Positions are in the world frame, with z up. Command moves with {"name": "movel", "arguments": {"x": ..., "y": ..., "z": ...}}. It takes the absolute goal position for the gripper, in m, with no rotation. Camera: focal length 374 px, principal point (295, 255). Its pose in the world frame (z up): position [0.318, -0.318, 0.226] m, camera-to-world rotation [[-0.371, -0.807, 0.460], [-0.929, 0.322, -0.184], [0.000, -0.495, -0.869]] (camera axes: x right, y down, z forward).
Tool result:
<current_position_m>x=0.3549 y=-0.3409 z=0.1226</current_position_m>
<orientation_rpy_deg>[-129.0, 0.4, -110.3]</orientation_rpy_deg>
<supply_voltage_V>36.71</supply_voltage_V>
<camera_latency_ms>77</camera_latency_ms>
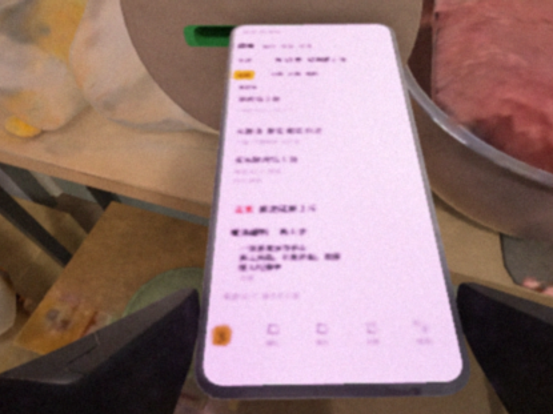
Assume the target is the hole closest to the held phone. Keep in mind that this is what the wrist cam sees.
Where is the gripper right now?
x=0.3549 y=-0.3409 z=0.1226
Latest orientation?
[-129.0, 0.4, -110.3]
